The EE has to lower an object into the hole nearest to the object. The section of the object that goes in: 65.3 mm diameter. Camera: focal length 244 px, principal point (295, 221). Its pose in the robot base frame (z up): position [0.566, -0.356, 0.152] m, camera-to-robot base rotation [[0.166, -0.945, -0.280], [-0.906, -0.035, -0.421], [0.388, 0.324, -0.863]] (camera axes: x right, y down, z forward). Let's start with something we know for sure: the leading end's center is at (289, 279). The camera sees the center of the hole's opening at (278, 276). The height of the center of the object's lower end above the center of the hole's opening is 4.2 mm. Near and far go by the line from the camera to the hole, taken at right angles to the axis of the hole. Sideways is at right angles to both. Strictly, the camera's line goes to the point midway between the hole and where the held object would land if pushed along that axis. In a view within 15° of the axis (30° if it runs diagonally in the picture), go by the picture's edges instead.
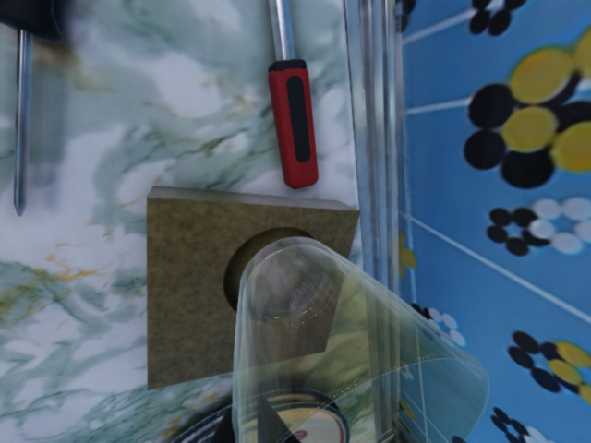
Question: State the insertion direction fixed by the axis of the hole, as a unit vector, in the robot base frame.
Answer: [0.00, 0.00, -1.00]

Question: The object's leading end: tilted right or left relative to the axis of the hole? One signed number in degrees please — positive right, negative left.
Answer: +6

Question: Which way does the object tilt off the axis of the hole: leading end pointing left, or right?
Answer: Right

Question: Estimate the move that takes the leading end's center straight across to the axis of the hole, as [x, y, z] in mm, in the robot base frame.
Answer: [0.2, 6.3, 0.0]

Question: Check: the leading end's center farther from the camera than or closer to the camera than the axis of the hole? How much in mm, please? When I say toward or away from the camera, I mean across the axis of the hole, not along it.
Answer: Farther, 4.0 mm

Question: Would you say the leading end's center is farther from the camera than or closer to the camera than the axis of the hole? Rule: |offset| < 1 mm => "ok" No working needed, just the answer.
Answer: Farther

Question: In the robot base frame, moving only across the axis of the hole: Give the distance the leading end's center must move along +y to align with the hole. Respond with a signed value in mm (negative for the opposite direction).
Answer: +6.3

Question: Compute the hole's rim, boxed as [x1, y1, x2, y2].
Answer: [223, 226, 324, 321]

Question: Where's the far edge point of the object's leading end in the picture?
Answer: (309, 309)

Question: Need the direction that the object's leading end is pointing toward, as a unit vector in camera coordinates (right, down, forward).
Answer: [-0.30, -0.37, 0.88]

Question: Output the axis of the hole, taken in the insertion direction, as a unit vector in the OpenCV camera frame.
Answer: [-0.39, -0.32, 0.86]

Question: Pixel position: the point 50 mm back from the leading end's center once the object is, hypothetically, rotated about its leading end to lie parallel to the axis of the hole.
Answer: (331, 339)

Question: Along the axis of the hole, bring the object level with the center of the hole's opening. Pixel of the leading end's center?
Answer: (287, 276)

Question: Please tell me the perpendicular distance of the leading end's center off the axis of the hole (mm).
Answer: 6.3 mm
